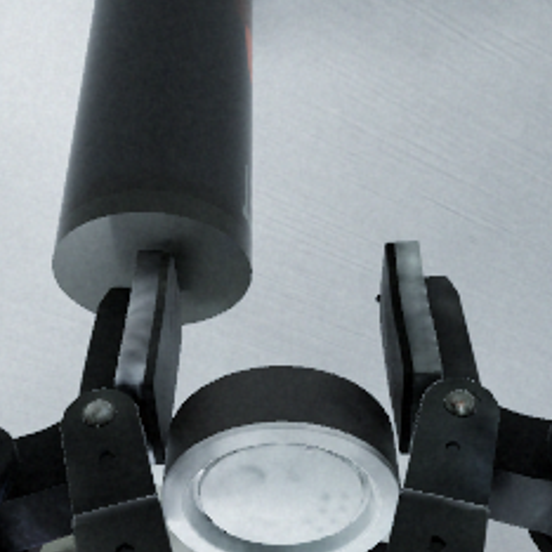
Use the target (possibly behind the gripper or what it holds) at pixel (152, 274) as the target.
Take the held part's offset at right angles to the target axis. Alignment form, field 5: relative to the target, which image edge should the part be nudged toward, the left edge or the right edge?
Left edge
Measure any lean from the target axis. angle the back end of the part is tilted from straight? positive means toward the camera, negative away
+14°
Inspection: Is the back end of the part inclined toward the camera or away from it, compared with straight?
The back end is inclined 14° toward the camera.
